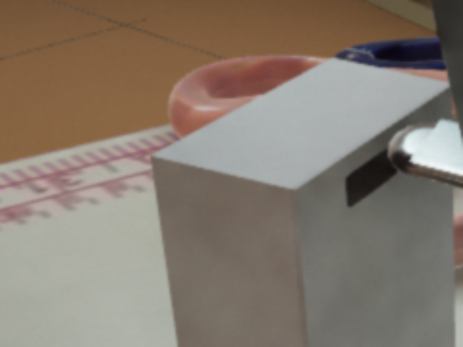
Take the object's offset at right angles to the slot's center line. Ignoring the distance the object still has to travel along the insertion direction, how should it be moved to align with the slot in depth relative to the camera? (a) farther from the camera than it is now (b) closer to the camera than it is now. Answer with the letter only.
a

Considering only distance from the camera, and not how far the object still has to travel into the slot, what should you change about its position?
Move it farther from the camera

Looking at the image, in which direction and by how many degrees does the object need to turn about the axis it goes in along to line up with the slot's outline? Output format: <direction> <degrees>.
clockwise 17

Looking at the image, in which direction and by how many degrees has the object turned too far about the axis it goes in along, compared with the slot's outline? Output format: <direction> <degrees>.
counterclockwise 17

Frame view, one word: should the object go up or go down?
down

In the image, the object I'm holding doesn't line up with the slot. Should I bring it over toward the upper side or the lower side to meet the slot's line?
lower

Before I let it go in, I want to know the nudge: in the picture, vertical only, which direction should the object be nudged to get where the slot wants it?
Down
